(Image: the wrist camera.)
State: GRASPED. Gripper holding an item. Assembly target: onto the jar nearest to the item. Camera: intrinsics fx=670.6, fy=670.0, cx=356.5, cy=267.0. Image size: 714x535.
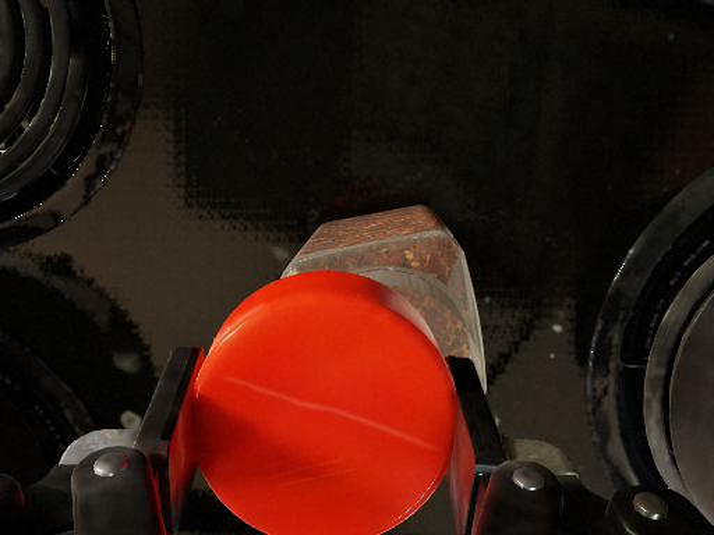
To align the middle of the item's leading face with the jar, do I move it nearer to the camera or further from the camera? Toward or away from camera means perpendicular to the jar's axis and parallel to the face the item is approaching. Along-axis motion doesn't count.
Further
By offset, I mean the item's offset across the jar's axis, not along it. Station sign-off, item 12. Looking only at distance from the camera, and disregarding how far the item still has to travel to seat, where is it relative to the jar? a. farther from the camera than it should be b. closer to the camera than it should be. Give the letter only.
b
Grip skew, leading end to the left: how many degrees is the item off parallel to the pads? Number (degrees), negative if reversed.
0
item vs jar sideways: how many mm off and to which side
13.8 mm, left
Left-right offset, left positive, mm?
13.8 mm
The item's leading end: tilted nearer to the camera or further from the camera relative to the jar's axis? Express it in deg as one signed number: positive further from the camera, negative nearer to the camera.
-1
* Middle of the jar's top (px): x=382, y=380
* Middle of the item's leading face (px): x=325, y=385
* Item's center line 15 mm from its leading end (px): x=324, y=411
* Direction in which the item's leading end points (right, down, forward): [-0.03, -0.20, 0.98]
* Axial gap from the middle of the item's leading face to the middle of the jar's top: 14.5 mm
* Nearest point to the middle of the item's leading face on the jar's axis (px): x=382, y=402
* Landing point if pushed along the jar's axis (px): x=330, y=365
